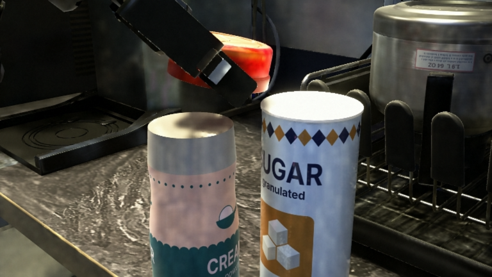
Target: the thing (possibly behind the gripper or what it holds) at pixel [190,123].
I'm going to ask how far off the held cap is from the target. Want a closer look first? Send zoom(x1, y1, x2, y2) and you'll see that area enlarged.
zoom(60, 0, 310, 250)
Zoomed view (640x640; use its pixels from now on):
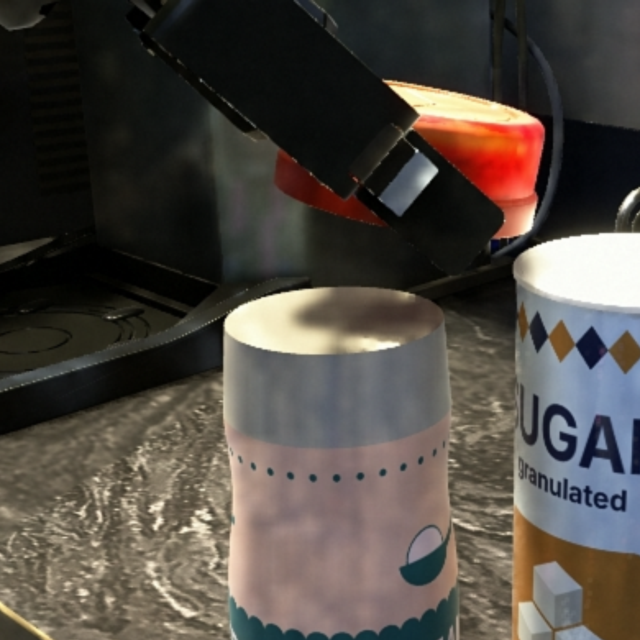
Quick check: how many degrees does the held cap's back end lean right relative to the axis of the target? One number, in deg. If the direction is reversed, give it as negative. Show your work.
Lower end at (403, 203)
30 mm back along its center line: (420, 100)
If it were straight, that would be at (401, 99)
The difference has a component of 19.2 px right
At about 3.55 px/mm, that's 19.2 / 3.55 = 5.4 mm
Its back end leans asin(5.4 / 30) = 10° that way, so its lower end points left
So: 10
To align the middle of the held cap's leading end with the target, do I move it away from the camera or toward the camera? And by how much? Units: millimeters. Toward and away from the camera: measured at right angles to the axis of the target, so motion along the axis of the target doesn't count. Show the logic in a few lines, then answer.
Lower end at (403, 203), target at (334, 316)
Gap along the axis ≈ 28.3 mm
Pushed straight on, it lands at (404, 296)
Its miss has a component of 18.4 px away from the camera
Scale that way ≈ 1.05 px/mm
Offset = 18.4 / 1.05 = 17.5 mm
So: 17.5 mm toward
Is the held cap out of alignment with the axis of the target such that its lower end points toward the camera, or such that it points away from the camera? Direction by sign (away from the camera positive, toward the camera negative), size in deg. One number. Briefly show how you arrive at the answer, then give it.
If it were straight, the held cap would be seen about 77° from end-on
It's seen about 79° from end-on
Its back end leans 79 - 77 = 2° away from the camera, so its lower end points toward the camera
So: -2
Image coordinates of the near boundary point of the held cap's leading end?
(408, 232)
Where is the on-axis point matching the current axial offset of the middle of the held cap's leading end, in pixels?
(331, 219)
